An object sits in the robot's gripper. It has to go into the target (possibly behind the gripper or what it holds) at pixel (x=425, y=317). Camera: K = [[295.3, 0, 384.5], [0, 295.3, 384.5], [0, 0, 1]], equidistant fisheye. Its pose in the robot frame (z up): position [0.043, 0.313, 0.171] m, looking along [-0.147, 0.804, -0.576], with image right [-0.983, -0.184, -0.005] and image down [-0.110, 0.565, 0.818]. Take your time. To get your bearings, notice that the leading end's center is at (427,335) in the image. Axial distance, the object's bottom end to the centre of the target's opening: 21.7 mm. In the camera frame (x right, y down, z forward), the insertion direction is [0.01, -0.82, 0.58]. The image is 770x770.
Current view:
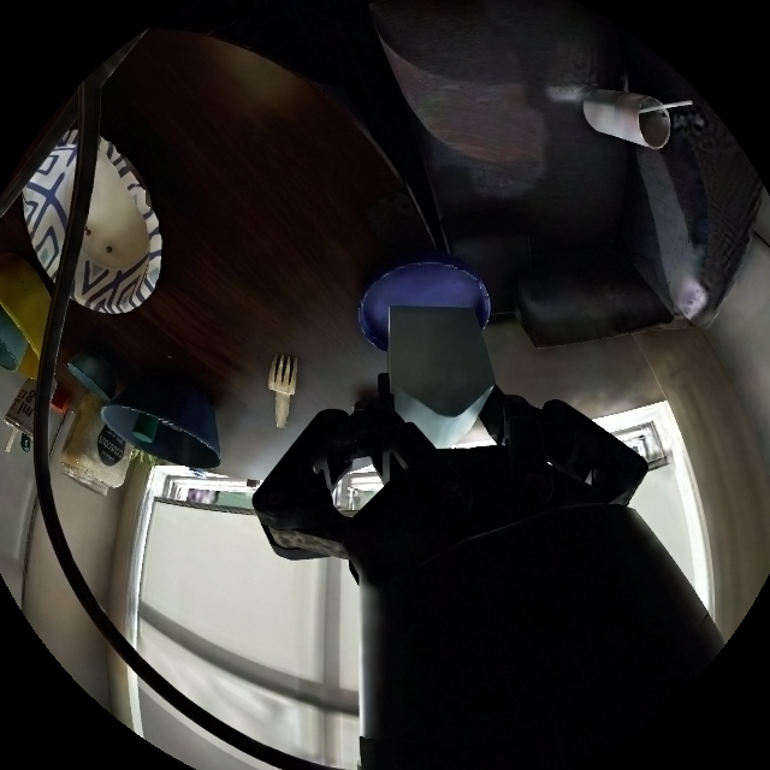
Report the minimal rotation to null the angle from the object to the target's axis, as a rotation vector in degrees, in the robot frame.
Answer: [0, 1, 0]
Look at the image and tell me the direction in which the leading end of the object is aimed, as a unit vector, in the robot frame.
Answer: [0.02, 0.00, -1.00]
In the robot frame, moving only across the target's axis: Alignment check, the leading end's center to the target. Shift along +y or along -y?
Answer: +y
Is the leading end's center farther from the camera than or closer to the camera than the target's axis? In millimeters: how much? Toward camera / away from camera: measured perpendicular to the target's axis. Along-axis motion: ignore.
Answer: Closer, 3.9 mm
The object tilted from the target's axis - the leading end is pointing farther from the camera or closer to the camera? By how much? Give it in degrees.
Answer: 0°
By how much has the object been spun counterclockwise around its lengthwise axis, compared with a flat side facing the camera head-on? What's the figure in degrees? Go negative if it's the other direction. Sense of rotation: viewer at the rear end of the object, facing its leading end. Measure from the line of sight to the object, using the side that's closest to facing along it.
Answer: -13
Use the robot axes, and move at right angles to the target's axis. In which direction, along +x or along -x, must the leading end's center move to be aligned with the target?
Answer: -x
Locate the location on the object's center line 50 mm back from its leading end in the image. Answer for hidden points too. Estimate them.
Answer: (437,402)
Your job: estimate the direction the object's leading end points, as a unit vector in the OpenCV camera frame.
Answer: [-0.02, -0.82, 0.57]
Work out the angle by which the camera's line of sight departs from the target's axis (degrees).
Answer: 42°
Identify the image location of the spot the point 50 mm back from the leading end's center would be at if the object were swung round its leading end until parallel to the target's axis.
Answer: (435,402)
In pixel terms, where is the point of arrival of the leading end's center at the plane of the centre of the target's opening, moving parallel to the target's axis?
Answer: (424,313)
